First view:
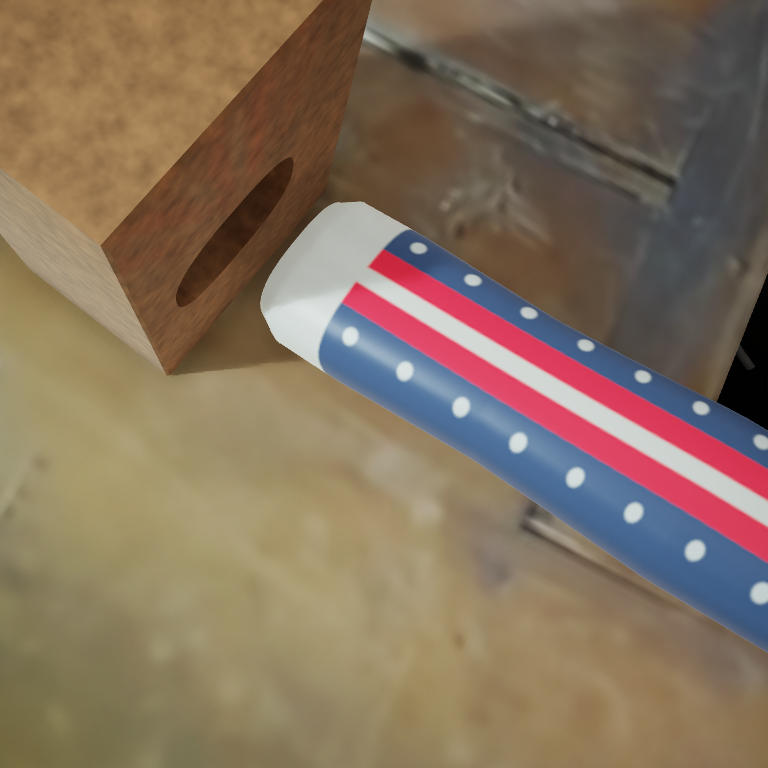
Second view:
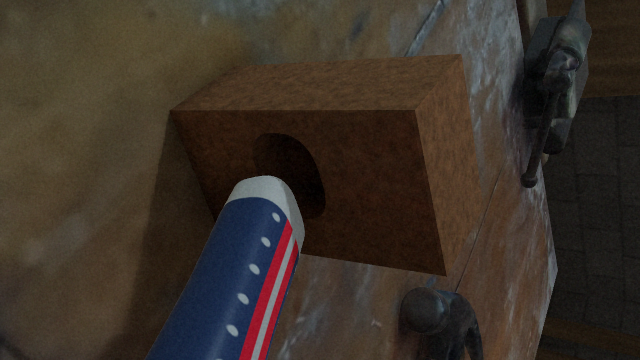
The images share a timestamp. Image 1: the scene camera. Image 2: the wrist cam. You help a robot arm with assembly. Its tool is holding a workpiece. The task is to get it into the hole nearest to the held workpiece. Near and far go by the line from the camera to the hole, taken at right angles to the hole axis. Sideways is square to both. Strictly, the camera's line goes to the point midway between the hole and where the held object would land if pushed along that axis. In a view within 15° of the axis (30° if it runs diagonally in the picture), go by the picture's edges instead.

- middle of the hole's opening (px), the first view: (236, 233)
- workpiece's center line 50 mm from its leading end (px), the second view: (228, 314)
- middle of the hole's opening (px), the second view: (288, 177)

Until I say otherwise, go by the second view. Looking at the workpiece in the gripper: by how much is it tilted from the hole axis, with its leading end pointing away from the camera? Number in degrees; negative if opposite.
16

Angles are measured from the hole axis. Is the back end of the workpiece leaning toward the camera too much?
Yes
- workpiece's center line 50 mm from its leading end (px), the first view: (521, 396)

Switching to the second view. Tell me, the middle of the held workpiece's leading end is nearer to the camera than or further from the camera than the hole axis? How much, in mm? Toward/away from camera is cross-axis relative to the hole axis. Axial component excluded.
further, 2 mm

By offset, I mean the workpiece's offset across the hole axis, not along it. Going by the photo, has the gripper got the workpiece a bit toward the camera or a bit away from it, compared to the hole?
A bit away from the camera, 2 mm.
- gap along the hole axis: 13 mm
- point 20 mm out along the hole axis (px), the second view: (256, 210)
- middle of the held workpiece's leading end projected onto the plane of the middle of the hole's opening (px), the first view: (248, 218)
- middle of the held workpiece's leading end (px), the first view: (301, 260)
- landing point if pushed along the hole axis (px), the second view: (292, 186)
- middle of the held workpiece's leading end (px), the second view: (272, 207)

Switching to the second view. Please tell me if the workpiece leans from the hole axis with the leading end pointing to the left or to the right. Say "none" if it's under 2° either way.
left

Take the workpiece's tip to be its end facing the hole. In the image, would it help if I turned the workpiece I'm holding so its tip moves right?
Yes
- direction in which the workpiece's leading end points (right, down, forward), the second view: [0.17, -0.53, 0.83]
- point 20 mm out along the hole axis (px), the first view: (318, 298)

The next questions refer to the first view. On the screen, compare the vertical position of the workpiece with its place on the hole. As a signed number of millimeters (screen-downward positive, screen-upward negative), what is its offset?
-4 mm

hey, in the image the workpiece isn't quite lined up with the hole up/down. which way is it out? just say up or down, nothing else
up
